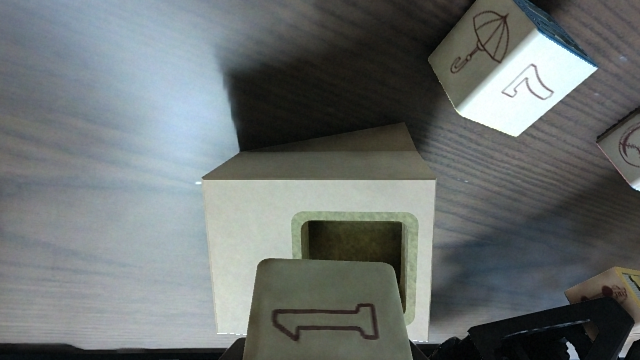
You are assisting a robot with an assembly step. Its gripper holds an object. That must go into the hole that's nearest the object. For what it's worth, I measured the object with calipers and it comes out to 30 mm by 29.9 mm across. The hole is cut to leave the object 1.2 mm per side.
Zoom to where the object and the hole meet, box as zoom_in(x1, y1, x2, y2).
zoom_in(180, 20, 520, 360)
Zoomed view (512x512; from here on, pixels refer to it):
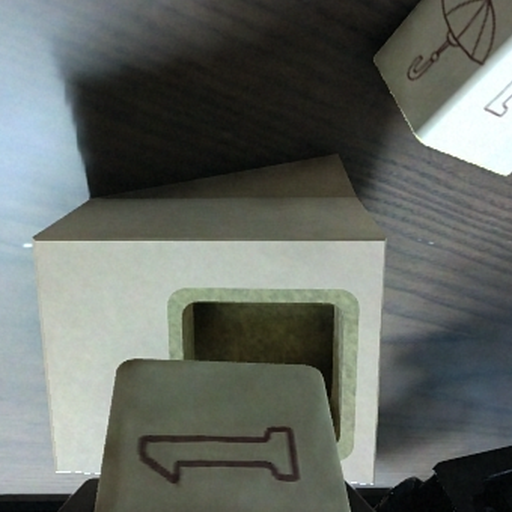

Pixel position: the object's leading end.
(214, 427)

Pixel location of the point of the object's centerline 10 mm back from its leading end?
(215, 485)

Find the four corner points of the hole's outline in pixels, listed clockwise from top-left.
(180, 301), (344, 303), (339, 449), (186, 444)

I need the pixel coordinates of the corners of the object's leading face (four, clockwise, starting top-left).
(115, 355), (326, 364), (295, 486), (119, 481)

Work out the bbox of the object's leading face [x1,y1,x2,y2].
[115, 355, 326, 486]

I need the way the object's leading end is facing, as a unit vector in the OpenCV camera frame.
[-0.01, -0.58, 0.81]

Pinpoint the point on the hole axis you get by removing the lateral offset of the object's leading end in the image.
(259, 466)

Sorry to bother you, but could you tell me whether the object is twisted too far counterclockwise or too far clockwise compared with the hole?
Clockwise

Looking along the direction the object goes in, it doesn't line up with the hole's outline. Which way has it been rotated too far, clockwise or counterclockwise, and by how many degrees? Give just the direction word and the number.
clockwise 6

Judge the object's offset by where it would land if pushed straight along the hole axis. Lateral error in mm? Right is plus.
-7.6 mm

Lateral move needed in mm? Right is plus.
7.6 mm

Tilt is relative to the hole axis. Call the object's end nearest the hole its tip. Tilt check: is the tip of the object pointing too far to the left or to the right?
left

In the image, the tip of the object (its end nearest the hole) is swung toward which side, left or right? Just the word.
left

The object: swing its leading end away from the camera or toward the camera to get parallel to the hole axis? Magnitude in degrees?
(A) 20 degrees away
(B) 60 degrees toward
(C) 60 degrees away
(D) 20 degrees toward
A

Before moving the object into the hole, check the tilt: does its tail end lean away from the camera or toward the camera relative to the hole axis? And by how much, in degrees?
20 degrees away

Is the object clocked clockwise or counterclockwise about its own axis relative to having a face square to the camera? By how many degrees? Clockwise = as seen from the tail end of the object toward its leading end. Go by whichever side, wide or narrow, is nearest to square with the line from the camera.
5 degrees clockwise

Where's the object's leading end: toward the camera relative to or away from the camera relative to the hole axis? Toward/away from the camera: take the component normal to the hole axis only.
toward

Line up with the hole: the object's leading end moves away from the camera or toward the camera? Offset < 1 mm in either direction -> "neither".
away
